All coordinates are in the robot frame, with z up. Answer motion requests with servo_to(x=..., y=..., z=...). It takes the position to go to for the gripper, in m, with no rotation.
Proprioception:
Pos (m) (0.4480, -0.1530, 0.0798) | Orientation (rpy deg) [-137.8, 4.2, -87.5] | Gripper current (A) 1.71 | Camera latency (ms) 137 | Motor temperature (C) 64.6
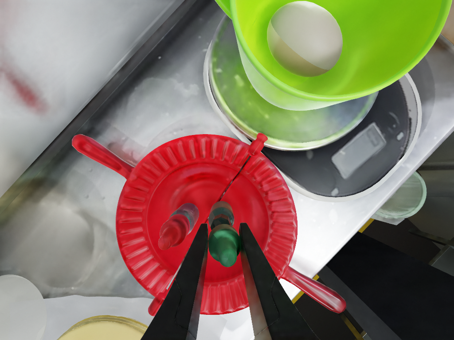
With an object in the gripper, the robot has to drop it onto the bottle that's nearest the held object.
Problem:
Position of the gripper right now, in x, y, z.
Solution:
(0.4480, -0.1530, 0.0798)

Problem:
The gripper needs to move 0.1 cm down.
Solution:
servo_to(x=0.4480, y=-0.1530, z=0.0788)
